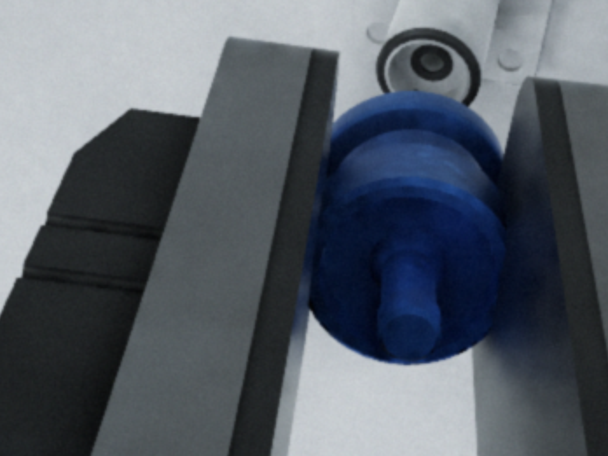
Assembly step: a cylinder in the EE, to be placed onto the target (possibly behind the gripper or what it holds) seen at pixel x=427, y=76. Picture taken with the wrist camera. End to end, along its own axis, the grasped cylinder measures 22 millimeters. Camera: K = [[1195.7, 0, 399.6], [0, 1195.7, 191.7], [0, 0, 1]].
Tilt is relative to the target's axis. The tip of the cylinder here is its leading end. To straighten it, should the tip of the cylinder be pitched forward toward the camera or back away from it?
The tip should be pitched forward toward the camera.
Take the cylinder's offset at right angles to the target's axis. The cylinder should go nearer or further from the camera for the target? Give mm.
Nearer, 2 mm.
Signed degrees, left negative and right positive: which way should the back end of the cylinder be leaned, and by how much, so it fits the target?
-7°
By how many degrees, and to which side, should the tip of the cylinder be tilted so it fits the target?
7° to the right
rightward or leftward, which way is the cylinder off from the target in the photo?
rightward
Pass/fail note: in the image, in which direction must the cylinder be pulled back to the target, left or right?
Left
